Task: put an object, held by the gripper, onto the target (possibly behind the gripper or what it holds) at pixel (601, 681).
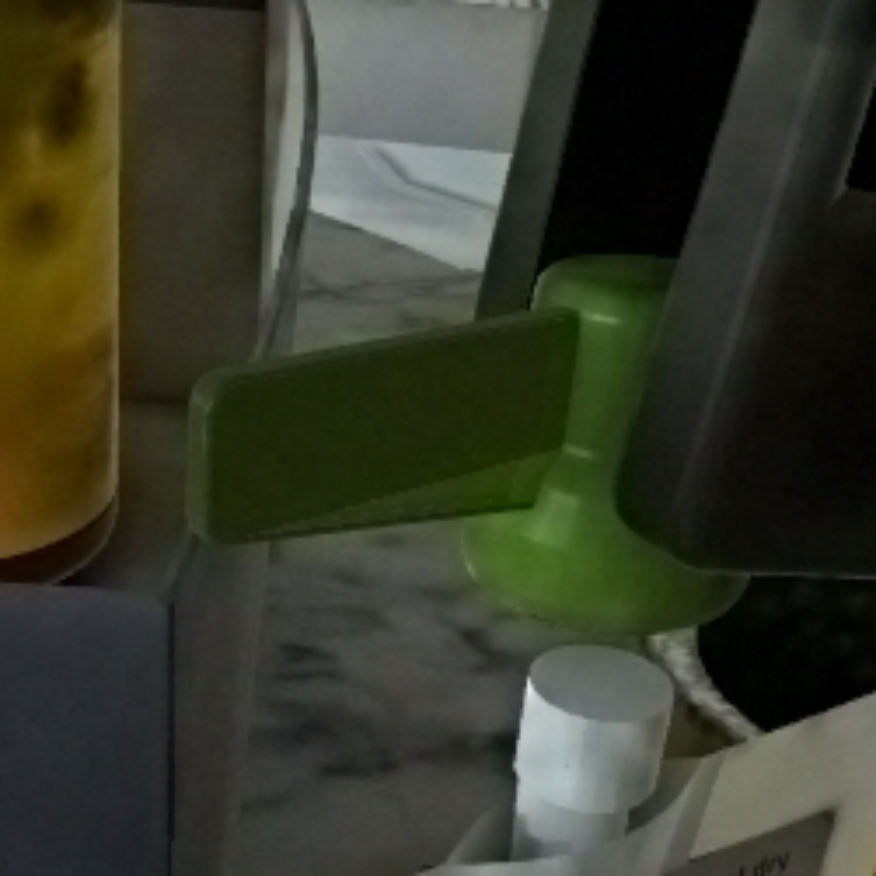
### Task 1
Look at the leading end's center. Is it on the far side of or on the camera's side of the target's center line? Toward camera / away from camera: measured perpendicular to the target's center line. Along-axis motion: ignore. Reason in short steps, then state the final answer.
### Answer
Leading end at (598, 594), target at (601, 681)
Gap along the axis ≈ 7.4 mm
Pushed straight on, it lands at (580, 692)
Its miss has a component of 13.6 px towards the camera
Scale that way ≈ 7.65 px/mm
Offset = 13.6 / 7.65 = 1.8 mm
=> camera's side

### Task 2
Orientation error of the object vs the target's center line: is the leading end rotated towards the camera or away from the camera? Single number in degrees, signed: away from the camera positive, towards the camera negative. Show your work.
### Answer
If it were straight, the object would be seen about 62° from end-on
It's seen about 67° from end-on
Its top leans 67 - 62 = 5° away from the camera, so its leading end points towards the camera
=> -5

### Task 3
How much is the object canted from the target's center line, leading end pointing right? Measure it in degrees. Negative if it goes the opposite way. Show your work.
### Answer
Leading end at (598, 594)
20 mm back along its center line: (646, 282)
If it were straight, that would be at (651, 291)
The difference has a component of 6.5 px left
At about 17.4 px/mm, that's 6.5 / 17.4 = 0.4 mm
Its top leans asin(0.4 / 20) = 1° that way, so its leading end points right
=> 1
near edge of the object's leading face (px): (587, 649)
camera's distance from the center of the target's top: 12.2 cm
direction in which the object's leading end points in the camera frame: [-0.05, 0.87, 0.49]
